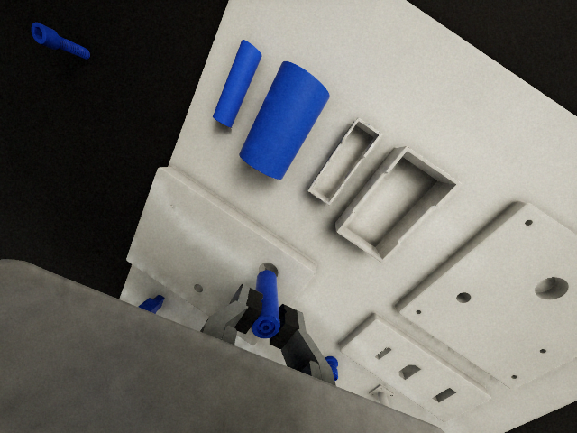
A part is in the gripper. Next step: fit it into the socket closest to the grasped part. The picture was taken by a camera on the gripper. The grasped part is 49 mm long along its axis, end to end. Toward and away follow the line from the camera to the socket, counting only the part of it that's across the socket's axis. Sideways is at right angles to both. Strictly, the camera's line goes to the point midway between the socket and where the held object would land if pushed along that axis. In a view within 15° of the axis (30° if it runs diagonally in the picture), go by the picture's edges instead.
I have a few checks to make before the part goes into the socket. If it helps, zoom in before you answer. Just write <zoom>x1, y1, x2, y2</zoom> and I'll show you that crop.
<zoom>200, 240, 300, 340</zoom>
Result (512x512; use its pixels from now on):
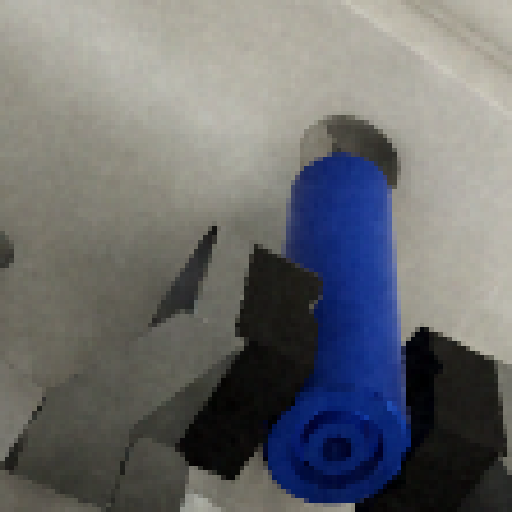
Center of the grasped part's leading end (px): (340, 198)
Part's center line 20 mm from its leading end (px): (338, 279)
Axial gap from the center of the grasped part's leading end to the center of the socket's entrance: 4.8 mm
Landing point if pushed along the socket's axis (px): (348, 180)
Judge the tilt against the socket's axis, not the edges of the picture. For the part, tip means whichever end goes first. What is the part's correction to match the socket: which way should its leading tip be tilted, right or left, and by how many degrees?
Right, 14 degrees
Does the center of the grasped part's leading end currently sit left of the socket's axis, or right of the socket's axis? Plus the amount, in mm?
1.5 mm right
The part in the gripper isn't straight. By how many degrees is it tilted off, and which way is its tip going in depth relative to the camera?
9°, tip away from the camera
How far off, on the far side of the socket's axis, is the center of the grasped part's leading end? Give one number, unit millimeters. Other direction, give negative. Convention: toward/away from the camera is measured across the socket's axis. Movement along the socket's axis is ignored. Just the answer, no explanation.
2.9
